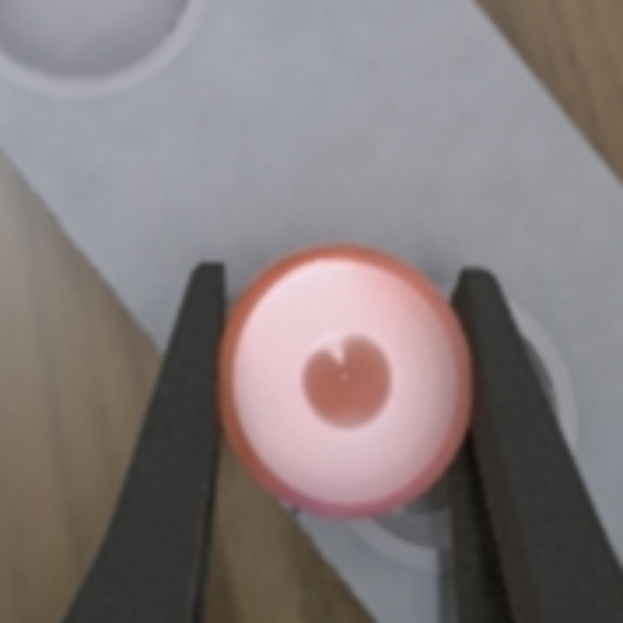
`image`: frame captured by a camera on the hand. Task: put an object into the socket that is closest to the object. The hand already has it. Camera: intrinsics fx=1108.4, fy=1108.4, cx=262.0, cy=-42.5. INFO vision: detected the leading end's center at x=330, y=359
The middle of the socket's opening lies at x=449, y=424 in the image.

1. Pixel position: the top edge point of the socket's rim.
x=446, y=303
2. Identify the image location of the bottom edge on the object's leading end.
x=332, y=479
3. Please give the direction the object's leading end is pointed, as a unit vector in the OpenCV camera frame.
[0.00, 0.27, 0.96]
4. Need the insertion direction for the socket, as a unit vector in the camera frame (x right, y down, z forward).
[-0.17, 0.15, 0.97]
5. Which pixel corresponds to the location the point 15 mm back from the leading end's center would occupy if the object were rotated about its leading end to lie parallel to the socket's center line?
x=362, y=387
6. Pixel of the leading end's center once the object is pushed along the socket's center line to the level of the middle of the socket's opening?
x=320, y=351
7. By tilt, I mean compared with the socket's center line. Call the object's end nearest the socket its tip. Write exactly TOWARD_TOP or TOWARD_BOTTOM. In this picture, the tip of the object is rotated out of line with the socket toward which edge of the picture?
TOWARD_BOTTOM
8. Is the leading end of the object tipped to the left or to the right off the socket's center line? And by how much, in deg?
10° right
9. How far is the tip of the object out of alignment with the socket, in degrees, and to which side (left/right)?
10 degrees, right
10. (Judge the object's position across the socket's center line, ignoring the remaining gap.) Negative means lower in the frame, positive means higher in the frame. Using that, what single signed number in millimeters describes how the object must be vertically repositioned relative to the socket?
-9.7 mm
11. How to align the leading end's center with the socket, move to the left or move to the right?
right
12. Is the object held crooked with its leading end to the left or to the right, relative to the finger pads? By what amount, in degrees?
0°
